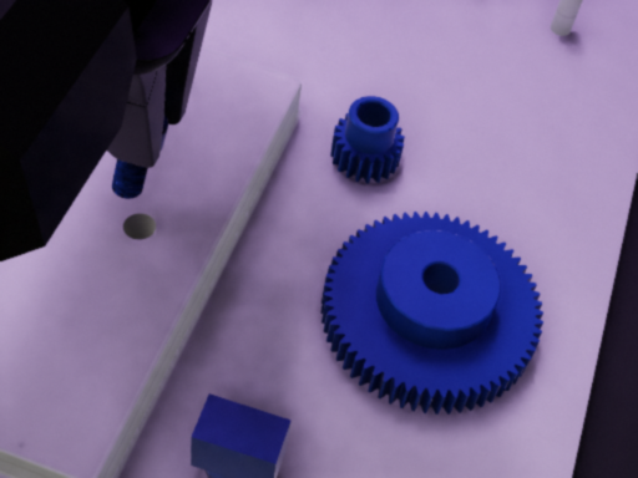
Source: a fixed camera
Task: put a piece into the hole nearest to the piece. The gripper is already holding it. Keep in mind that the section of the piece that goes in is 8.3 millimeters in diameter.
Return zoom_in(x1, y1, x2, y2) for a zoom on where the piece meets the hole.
zoom_in(60, 110, 190, 240)
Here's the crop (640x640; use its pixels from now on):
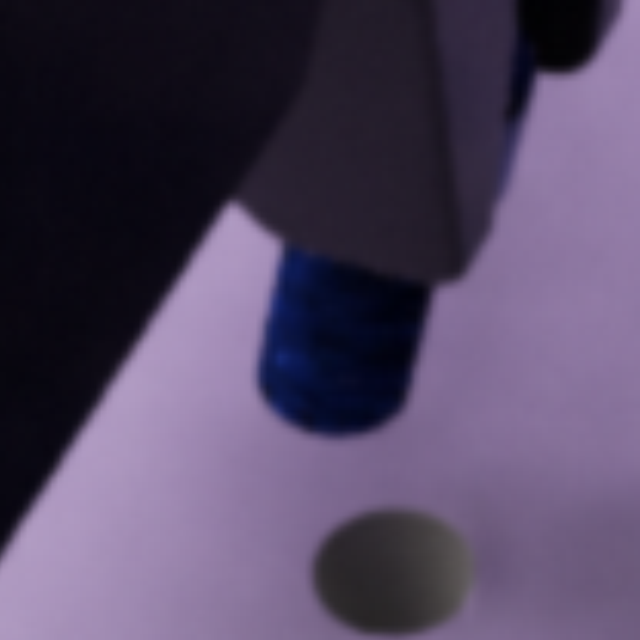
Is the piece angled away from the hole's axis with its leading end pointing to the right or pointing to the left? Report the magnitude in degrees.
10 degrees left
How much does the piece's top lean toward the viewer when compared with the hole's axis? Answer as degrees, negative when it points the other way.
3
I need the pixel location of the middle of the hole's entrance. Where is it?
(393, 571)
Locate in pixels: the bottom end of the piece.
(332, 381)
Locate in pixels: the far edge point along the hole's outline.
(390, 509)
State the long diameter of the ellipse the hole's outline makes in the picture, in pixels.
160
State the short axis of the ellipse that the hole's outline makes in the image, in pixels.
124
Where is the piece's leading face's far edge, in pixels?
(330, 320)
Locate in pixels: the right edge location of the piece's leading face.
(409, 385)
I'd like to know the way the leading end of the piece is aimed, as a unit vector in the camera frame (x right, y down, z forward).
[-0.28, 0.56, 0.78]
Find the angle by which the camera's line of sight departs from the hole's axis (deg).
37
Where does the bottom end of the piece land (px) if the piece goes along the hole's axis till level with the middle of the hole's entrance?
(344, 571)
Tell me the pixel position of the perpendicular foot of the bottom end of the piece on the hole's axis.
(384, 381)
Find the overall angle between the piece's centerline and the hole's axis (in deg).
10
